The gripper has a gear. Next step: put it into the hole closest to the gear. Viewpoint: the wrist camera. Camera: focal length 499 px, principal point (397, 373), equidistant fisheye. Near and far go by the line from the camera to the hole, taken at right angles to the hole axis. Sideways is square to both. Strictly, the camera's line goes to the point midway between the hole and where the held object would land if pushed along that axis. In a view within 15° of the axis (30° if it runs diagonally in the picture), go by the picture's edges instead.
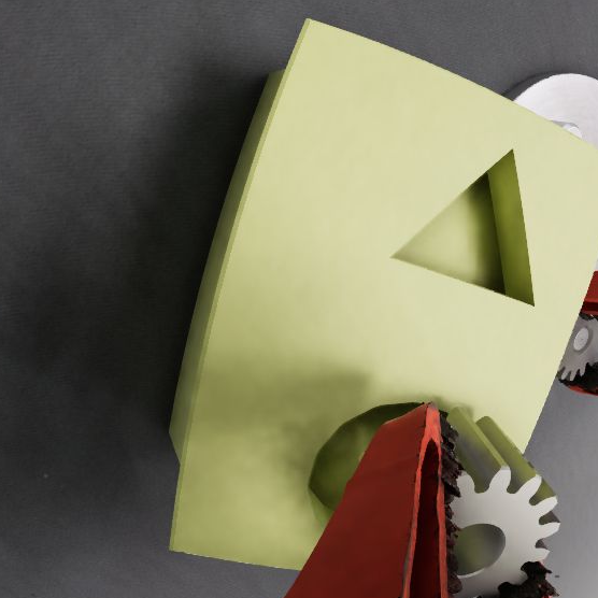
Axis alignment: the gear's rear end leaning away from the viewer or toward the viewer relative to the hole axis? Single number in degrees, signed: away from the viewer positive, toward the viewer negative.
4
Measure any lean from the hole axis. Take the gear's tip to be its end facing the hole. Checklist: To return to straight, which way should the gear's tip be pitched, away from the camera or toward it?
The tip should be pitched 4° away from the camera.
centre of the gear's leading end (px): (433, 482)
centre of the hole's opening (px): (396, 483)
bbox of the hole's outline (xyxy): [307, 402, 477, 551]
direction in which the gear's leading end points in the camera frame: [-0.25, -0.40, 0.88]
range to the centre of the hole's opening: 12.4 cm
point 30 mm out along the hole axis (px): (436, 560)
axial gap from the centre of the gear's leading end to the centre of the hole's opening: 3 mm
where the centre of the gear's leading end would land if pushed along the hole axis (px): (430, 476)
